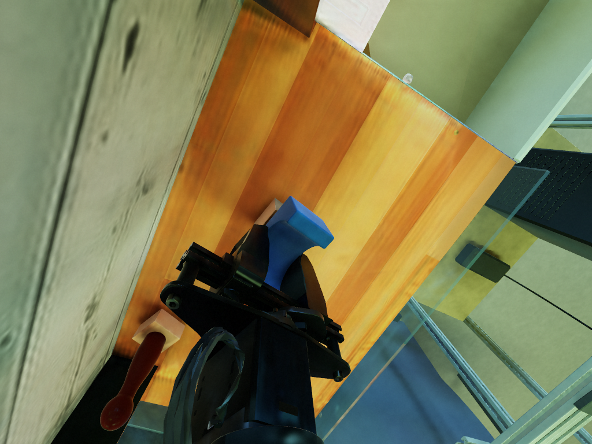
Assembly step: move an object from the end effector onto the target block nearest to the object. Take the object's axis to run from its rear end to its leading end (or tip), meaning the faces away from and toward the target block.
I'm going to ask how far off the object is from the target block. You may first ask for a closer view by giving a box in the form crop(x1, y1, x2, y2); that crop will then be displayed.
crop(200, 160, 340, 300)
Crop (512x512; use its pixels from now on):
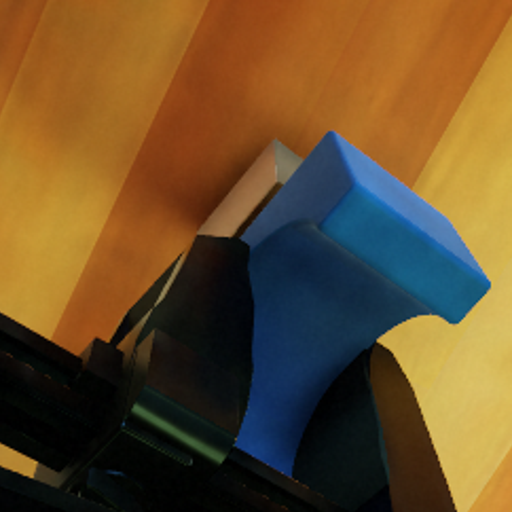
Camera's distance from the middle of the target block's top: 18.7 cm
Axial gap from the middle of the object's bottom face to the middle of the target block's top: 13 mm
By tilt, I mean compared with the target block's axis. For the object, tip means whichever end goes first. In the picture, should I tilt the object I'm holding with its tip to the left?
No
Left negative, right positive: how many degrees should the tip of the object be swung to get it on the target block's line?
5°
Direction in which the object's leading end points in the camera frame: [-0.17, -0.38, 0.91]
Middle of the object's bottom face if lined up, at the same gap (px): [289, 304]
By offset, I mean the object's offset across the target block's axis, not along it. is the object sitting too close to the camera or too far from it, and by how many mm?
too close to the camera, 2 mm
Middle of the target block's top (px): [287, 275]
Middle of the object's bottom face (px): [289, 294]
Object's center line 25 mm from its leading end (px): [306, 363]
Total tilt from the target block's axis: 5 degrees
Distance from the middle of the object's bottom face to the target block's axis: 2 mm
